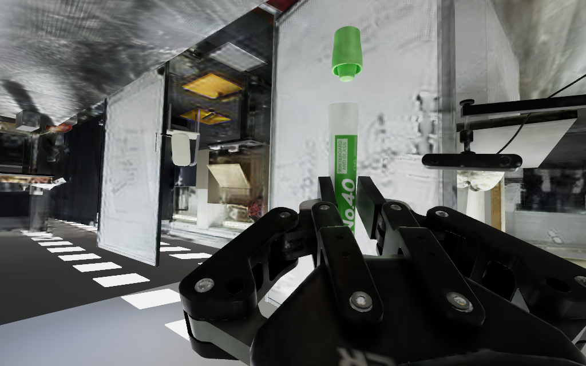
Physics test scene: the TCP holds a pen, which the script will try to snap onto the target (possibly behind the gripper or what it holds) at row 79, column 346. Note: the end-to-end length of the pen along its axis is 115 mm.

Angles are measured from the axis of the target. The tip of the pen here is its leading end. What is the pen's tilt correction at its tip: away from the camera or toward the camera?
The tip needs 11° away from the camera.
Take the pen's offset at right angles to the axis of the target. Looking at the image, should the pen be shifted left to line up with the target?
No
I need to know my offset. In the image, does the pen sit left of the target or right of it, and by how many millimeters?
Left of it, 1.8 mm
